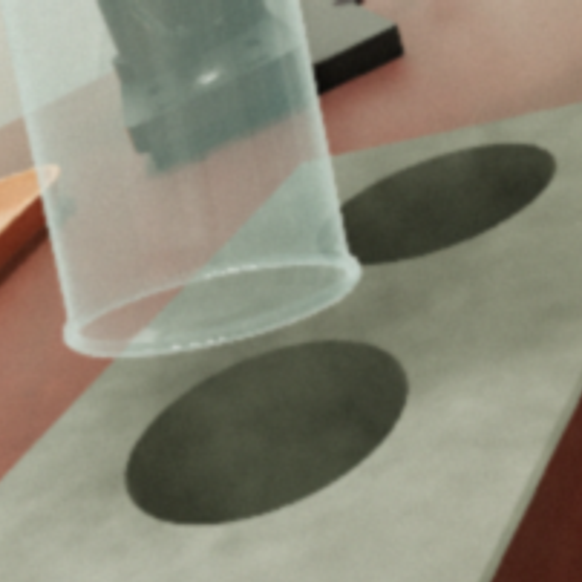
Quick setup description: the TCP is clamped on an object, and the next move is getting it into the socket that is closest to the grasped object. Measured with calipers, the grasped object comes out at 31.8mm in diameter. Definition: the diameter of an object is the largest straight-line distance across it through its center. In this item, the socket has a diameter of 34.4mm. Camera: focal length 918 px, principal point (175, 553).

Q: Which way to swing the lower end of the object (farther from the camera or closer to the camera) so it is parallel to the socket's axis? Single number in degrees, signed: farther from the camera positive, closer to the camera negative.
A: 9
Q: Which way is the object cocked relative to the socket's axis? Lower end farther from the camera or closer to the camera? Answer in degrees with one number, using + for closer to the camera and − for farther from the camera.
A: 9
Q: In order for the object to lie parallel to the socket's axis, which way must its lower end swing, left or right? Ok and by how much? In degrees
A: 11 deg right
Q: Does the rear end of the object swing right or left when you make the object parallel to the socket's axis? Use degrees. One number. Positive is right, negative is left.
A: -11
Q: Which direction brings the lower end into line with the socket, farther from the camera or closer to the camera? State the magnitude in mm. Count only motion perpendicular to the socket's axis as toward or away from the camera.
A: 0 mm
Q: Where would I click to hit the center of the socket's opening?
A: (259, 425)
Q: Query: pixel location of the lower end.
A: (210, 307)
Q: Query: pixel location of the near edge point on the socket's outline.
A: (293, 503)
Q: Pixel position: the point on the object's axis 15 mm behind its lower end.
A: (179, 157)
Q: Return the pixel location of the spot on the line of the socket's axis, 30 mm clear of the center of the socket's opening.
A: (153, 178)
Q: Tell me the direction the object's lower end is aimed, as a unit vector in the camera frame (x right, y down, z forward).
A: [0.22, 0.86, 0.45]
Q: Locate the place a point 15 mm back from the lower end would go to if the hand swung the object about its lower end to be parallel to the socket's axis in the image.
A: (152, 172)
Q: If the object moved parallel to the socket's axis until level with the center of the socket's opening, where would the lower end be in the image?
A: (260, 424)
